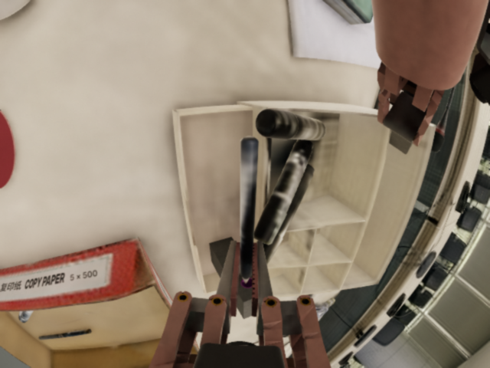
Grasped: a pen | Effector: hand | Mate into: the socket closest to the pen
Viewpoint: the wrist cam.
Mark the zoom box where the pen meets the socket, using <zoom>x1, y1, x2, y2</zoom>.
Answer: <zoom>200, 220, 300, 320</zoom>
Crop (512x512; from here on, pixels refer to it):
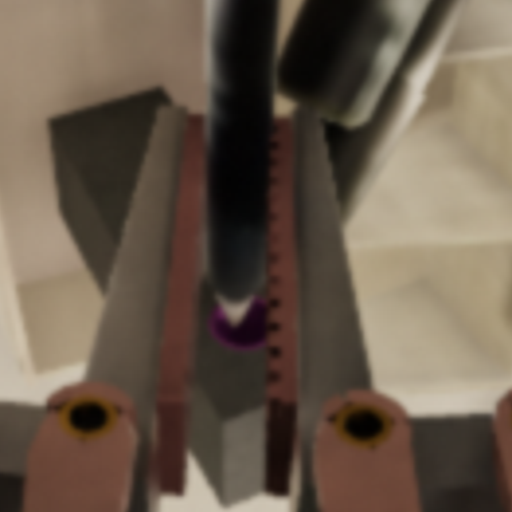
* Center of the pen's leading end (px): (234, 323)
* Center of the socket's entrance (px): (244, 322)
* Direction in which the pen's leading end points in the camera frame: [-0.01, 0.82, 0.57]
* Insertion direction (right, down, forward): [0.00, 0.90, 0.43]
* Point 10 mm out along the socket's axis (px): (245, 288)
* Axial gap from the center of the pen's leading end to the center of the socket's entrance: 0.03 cm
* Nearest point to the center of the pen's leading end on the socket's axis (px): (244, 321)
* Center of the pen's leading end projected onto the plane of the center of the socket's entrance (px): (234, 324)
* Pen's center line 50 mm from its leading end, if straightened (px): (236, 125)
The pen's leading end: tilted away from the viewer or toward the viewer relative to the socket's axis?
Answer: Away
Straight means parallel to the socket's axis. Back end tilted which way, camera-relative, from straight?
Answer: Toward the camera.
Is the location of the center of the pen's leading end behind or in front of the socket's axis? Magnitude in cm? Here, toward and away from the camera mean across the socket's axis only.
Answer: In front, 0.06 cm
